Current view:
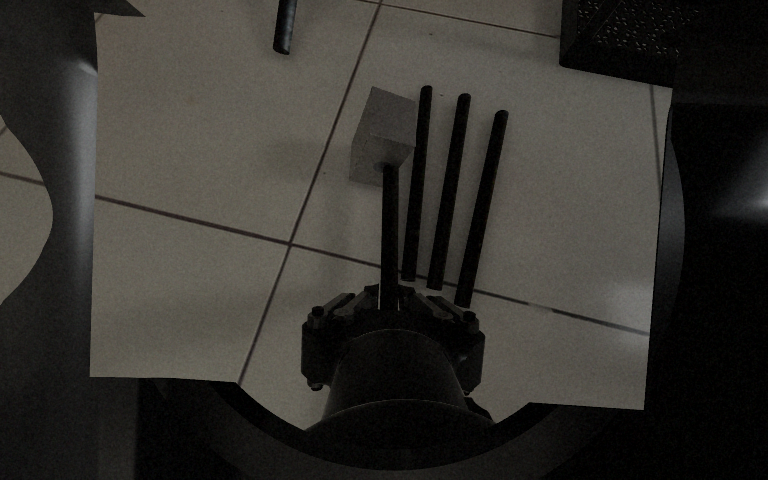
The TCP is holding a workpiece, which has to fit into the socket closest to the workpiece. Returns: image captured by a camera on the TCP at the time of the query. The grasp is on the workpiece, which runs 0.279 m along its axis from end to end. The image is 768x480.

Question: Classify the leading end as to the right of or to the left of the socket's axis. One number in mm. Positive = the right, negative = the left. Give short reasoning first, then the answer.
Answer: Leading end at (391, 168), socket at (382, 167)
Gap along the axis ≈ 2.1 mm
Pushed straight in, it lands at (391, 167)
Its miss has a component of 8.2 px to the right
Scale that way ≈ 0.88 px/mm
Offset = 8.2 / 0.88 = 9.3 mm
Answer: 9.3

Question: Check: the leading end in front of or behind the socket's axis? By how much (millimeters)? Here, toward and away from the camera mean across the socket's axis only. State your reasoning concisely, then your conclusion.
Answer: Leading end at (391, 168), socket at (382, 167)
Gap along the axis ≈ 2.1 mm
Pushed straight in, it lands at (391, 167)
Its miss has a component of 0.1 px toward the viewer
Scale that way ≈ 0.51 px/mm
Offset = 0.1 / 0.51 = 0.2 mm
Answer: in front, 0.2 mm

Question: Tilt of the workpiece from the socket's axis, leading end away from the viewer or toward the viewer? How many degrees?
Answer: toward, 1°
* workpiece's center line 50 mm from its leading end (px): (390, 209)
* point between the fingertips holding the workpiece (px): (388, 286)
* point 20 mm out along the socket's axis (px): (382, 182)
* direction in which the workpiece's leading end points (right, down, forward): [0.02, -0.96, 0.27]
